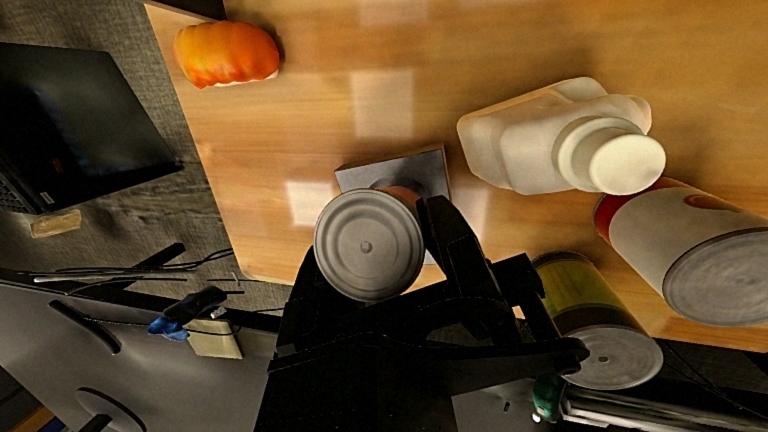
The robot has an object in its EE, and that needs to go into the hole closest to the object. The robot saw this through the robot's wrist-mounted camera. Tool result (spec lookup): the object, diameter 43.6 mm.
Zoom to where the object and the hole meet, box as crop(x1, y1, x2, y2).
crop(270, 140, 510, 380)
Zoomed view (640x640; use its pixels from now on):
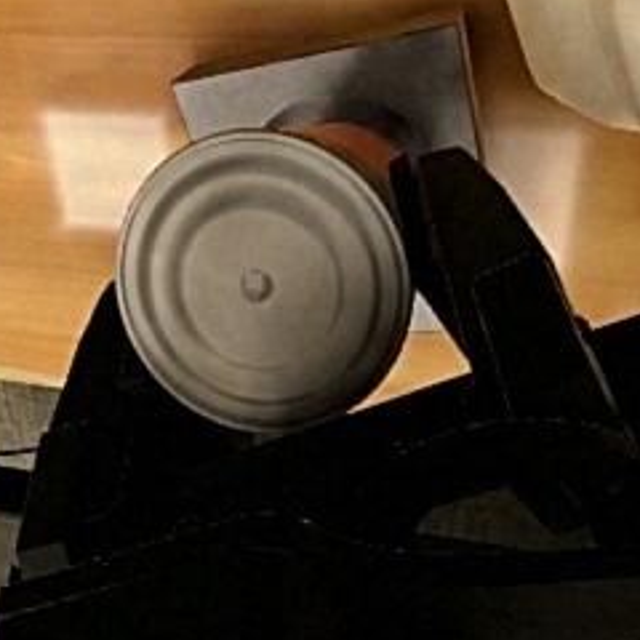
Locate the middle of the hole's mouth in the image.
(341,191)
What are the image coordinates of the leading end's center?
(340,217)
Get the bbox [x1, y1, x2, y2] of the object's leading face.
[248, 121, 438, 311]
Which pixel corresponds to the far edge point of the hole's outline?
(309,268)
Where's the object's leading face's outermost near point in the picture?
(381,129)
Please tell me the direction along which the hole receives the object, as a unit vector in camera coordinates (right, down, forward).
[0.23, -0.44, 0.87]
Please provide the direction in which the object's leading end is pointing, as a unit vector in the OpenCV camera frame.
[0.25, -0.13, 0.96]
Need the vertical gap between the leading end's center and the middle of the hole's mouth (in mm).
9
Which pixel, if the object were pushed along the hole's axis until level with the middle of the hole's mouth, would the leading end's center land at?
(347,199)
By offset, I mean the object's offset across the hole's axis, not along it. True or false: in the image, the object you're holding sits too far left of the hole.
False
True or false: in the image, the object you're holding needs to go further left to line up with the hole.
True
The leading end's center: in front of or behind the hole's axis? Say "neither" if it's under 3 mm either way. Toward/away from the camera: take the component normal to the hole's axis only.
neither
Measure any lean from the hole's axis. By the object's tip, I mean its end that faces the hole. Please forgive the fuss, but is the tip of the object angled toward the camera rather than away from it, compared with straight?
No
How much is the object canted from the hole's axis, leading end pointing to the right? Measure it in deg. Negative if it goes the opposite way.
7.2
